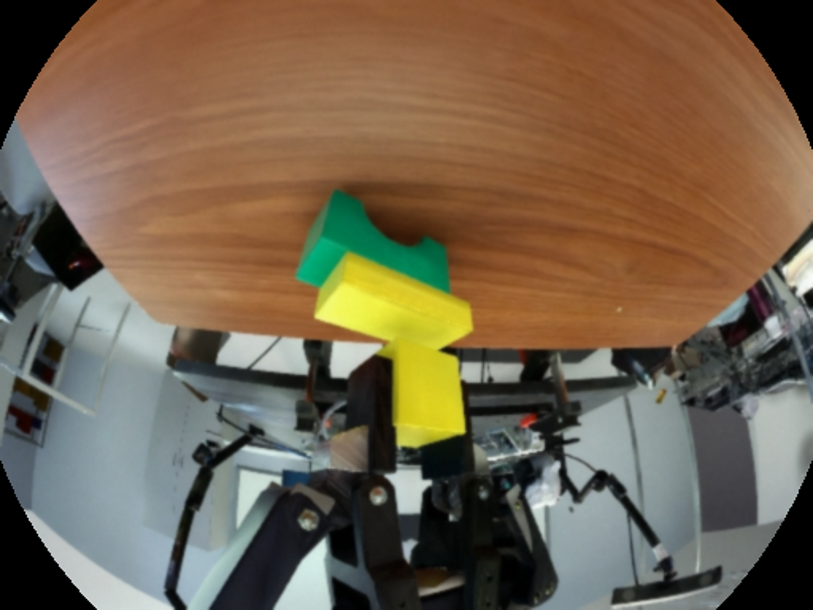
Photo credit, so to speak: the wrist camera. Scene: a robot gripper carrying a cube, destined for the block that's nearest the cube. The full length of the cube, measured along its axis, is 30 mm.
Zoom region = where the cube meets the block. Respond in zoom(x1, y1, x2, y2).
zoom(270, 240, 560, 530)
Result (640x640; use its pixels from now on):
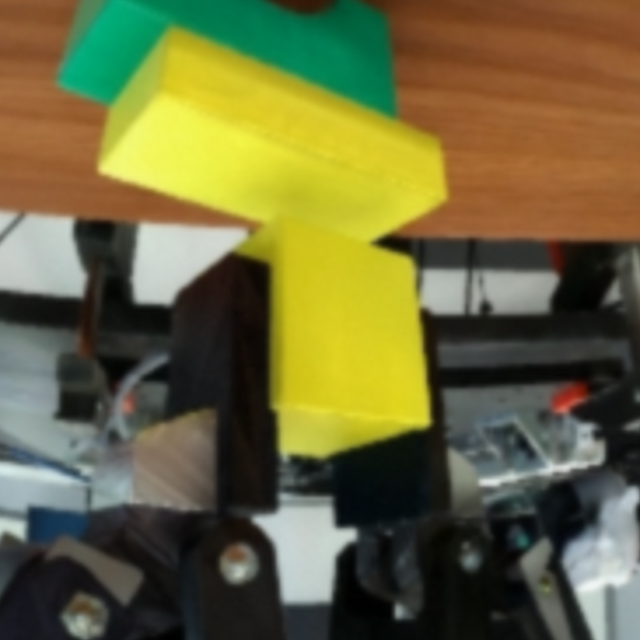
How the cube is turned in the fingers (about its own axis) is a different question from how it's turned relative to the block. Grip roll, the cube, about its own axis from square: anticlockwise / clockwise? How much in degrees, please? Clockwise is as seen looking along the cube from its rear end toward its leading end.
anticlockwise, 0.2°
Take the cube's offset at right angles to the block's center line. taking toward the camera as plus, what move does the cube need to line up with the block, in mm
+3.1 mm
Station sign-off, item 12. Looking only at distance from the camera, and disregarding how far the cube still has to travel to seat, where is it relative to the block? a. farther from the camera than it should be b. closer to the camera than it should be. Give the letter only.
a
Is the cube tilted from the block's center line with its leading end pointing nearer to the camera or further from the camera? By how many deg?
further, 4.7°
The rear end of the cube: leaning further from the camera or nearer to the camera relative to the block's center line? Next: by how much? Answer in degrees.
nearer, 4.7°
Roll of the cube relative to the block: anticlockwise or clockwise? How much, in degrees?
clockwise, 0.9°
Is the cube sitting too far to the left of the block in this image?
No
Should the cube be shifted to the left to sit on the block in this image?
Yes
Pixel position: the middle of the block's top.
(276, 189)
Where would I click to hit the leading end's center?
(300, 269)
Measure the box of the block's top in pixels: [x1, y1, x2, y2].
[94, 92, 450, 253]
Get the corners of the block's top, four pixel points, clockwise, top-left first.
(157, 92), (450, 201), (356, 253), (94, 173)
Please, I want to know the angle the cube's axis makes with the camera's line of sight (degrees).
63.2°
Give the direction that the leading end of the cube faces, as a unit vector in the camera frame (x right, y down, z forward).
[-0.03, -0.79, 0.61]
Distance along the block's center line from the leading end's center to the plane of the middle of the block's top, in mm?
14.5 mm
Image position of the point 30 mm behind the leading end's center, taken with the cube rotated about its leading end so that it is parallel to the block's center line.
(300, 439)
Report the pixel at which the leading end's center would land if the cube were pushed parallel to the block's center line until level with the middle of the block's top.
(301, 197)
